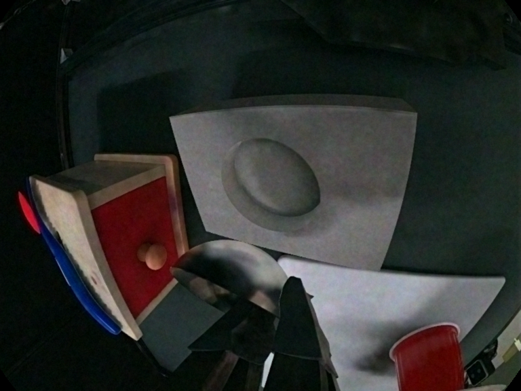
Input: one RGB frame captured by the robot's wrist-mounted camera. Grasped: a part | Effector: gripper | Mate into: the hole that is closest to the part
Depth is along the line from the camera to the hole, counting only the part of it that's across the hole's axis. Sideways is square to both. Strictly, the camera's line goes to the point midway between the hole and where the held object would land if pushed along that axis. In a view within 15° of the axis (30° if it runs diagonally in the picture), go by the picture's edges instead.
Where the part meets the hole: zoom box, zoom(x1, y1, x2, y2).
zoom(80, 60, 400, 380)
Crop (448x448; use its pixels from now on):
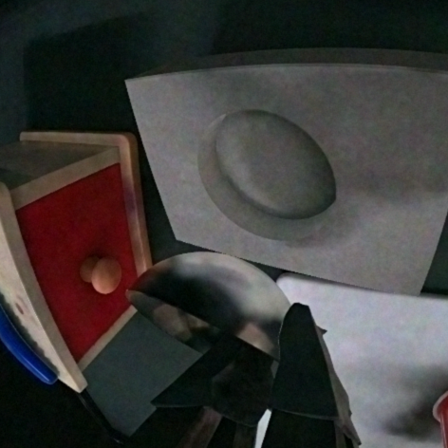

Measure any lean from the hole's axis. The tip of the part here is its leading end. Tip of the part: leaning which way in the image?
Left

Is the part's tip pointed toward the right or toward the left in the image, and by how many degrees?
Toward the left, 6°

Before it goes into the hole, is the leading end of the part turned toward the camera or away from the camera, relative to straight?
toward

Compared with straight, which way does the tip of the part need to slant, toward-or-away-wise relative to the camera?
Away from the camera

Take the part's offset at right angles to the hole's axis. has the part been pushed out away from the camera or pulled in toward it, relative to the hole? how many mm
pushed out away from the camera, 10.1 mm

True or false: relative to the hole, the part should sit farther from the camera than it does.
False
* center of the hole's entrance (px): (260, 182)
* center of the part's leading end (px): (239, 278)
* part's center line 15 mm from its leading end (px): (217, 320)
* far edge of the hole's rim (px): (234, 223)
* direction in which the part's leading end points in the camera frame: [0.39, -0.67, 0.63]
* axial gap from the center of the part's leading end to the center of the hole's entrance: 29.5 mm
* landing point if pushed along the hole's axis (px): (277, 219)
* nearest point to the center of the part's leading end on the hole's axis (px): (215, 237)
